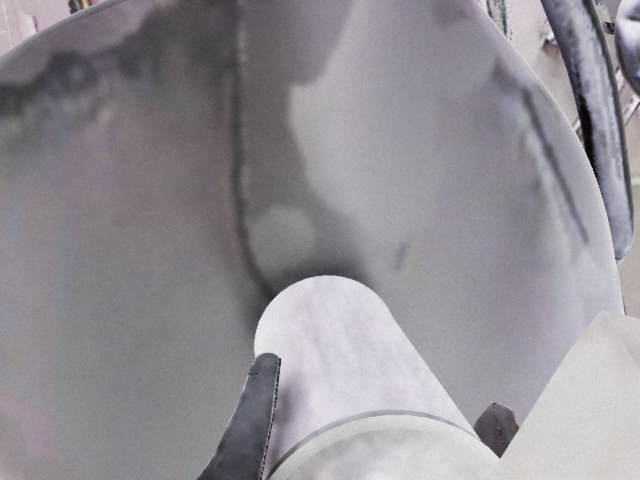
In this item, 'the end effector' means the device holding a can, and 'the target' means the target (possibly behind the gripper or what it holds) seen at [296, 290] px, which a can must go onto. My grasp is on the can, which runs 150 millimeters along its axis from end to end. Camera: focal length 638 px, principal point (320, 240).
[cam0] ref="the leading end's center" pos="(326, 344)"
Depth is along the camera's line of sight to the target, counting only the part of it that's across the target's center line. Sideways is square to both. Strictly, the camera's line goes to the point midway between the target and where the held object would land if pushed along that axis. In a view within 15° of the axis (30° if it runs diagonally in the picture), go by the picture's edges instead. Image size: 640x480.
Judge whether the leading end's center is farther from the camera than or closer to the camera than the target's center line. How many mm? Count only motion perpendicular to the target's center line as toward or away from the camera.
19.5 mm farther
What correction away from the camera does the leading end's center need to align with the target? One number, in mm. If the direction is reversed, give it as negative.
-19.5
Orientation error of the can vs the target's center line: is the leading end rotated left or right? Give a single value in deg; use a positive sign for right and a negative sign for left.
4
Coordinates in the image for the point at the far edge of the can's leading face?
(358, 402)
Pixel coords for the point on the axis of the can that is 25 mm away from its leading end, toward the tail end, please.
(333, 368)
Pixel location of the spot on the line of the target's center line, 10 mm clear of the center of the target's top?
(299, 295)
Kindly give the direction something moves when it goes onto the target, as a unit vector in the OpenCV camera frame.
[-0.15, -0.12, 0.98]
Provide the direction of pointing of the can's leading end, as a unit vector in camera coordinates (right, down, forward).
[-0.09, -0.16, 0.98]
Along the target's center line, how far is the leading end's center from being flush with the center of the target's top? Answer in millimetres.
Unclear when looking along the axis: about 11 to 36 mm. A side view would help.
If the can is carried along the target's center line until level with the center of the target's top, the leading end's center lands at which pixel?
(320, 333)
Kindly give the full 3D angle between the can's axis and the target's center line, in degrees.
4
